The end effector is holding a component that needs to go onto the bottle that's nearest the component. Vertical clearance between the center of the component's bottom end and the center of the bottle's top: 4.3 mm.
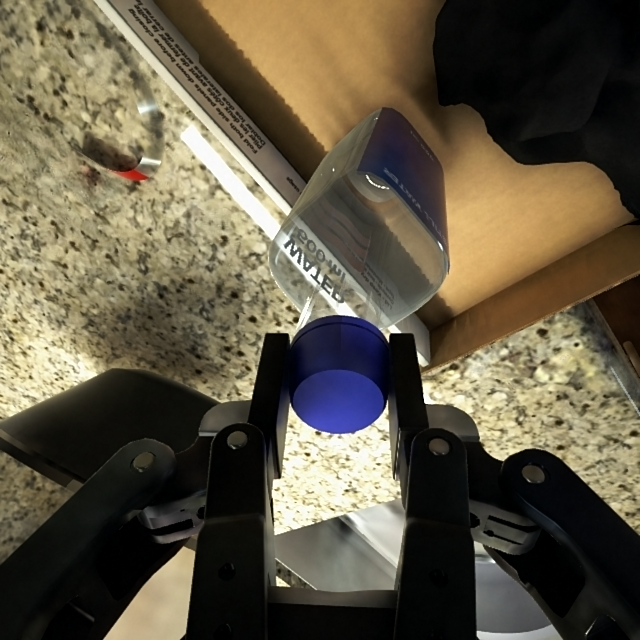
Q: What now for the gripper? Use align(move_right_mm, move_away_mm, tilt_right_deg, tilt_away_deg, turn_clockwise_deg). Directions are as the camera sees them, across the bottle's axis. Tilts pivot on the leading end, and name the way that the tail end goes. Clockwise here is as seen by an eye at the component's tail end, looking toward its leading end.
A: align(-2.8, -1.4, -7, 2, 0)
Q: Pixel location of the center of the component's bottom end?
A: (339, 354)
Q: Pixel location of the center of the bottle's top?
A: (334, 340)
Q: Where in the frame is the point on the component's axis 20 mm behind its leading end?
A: (337, 399)
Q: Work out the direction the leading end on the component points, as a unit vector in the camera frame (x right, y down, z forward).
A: [0.06, -0.58, 0.81]
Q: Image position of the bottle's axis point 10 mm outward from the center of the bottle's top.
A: (328, 360)
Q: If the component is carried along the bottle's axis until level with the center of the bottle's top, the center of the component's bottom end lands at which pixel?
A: (341, 345)
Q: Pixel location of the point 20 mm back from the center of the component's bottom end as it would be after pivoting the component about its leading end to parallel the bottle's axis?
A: (328, 399)
